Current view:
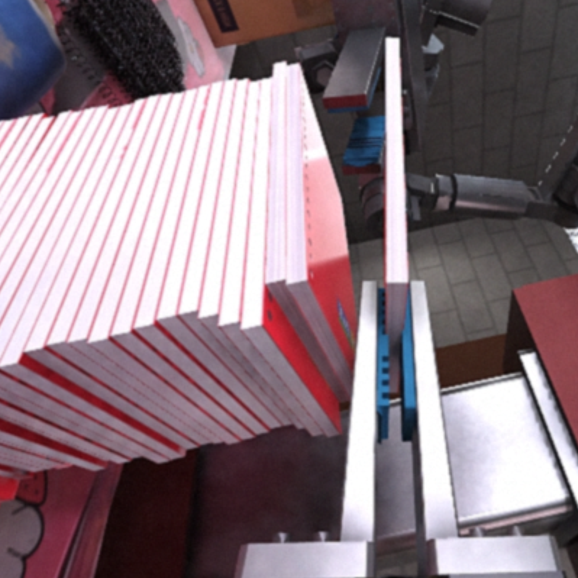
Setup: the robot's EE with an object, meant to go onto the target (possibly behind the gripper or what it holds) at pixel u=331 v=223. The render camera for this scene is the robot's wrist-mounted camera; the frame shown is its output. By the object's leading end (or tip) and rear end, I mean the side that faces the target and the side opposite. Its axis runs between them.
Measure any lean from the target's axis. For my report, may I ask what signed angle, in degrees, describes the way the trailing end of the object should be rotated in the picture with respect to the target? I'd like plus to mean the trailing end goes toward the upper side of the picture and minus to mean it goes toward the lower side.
+13°

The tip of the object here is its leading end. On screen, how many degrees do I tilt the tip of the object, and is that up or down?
13°, down

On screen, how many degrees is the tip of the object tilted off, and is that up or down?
13°, up
